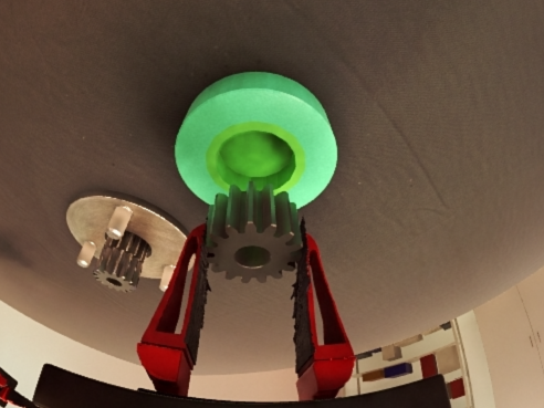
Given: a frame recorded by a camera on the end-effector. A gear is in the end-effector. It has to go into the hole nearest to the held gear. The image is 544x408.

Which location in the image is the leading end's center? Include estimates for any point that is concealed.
(252, 215)
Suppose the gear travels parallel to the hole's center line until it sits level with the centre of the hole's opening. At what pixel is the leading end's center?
(255, 167)
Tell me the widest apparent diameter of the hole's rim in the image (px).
81
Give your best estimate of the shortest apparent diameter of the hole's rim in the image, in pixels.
63
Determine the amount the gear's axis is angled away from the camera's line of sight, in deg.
44
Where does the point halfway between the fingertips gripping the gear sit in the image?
(253, 229)
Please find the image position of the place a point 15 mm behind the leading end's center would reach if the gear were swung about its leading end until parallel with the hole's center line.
(251, 241)
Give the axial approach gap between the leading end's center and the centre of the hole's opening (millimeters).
36
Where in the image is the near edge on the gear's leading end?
(254, 180)
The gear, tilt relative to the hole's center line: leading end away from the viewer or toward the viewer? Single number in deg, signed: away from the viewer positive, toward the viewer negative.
5
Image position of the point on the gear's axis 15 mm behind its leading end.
(252, 239)
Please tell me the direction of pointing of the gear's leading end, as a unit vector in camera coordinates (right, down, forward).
[0.05, -0.54, 0.84]
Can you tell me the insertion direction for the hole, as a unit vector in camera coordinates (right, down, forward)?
[0.08, -0.62, 0.78]
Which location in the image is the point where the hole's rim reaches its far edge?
(253, 193)
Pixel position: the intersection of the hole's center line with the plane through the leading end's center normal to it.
(252, 212)
